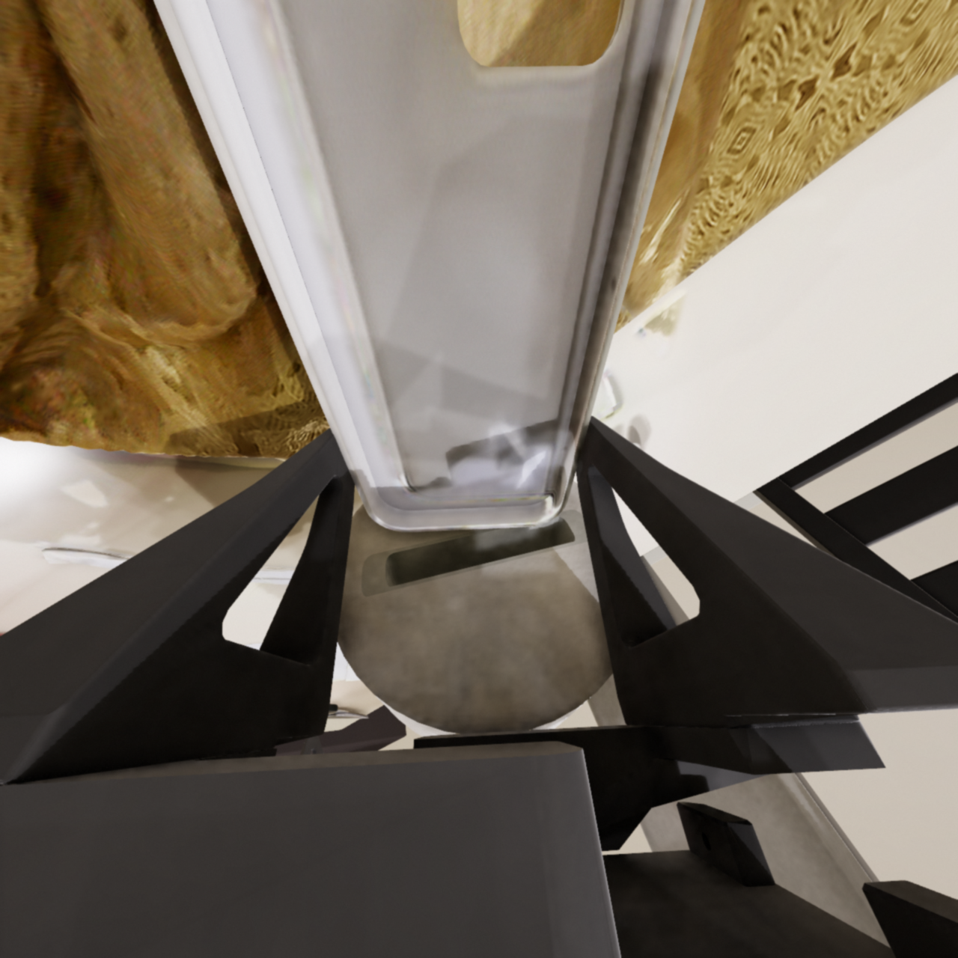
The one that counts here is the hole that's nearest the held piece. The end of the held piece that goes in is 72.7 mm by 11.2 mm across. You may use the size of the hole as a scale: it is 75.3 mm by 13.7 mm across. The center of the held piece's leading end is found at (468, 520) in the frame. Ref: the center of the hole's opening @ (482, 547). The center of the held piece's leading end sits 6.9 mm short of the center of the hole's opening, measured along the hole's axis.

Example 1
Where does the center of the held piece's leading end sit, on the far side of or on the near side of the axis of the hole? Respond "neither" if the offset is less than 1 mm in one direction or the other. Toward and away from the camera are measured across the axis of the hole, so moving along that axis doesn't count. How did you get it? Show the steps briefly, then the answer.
Leading end at (468, 520), hole at (482, 547)
Gap along the axis ≈ 6.9 mm
Pushed straight in, it lands at (469, 531)
Its miss has a component of 16.8 px to the far side
Scale that way ≈ 2.09 px/mm
Offset = 16.8 / 2.09 = 8.0 mm
=> Far side

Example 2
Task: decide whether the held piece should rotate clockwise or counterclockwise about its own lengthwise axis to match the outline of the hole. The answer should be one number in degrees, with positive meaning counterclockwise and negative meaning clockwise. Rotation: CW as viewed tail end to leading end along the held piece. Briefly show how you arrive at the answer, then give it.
Across its leading end, its midline runs from (396, 523) to (540, 517)
Matched to the hole, that would run from (396, 537) to (536, 505)
So it's rolled about 13° clockwise
=> 13

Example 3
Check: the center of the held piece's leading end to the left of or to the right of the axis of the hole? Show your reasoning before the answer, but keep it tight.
Leading end at (468, 520), hole at (482, 547)
Gap along the axis ≈ 6.9 mm
Pushed straight in, it lands at (469, 531)
Its miss has a component of 13.4 px left
Scale that way ≈ 2.49 px/mm
Offset = 13.4 / 2.49 = 5.4 mm
=> Left

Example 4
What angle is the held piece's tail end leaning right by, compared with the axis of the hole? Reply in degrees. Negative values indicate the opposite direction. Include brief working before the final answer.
Leading end at (468, 520)
50 mm back along its center line: (462, 412)
If it were straight, that would be at (465, 412)
The difference has a component of 3.1 px left
At about 3.51 px/mm, that's 3.1 / 3.51 = 0.9 mm
Its tail end leans asin(0.9 / 50) = 1° that way, so its leading end points right
=> -1

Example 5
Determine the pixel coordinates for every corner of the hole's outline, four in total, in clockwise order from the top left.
(383, 555), (562, 514), (577, 540), (386, 587)

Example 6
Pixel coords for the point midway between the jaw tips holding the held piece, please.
(464, 435)

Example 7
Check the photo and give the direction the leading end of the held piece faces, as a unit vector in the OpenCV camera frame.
[0.01, 0.71, 0.70]

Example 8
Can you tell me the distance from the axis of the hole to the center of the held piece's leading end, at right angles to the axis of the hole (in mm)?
9.7
